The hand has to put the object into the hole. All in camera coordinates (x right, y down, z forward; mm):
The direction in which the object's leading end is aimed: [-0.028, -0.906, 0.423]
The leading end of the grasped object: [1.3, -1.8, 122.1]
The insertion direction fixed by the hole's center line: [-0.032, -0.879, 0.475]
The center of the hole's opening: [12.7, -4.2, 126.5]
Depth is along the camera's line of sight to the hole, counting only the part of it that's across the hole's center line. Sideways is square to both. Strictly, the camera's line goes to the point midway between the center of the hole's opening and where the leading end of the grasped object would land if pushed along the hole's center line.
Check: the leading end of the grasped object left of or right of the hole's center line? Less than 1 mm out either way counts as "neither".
Left
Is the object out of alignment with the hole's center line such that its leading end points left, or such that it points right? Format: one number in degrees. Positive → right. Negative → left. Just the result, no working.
0
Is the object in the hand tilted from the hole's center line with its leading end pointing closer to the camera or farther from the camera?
Closer
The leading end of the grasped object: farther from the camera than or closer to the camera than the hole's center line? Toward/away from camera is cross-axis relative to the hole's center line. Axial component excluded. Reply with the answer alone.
Closer
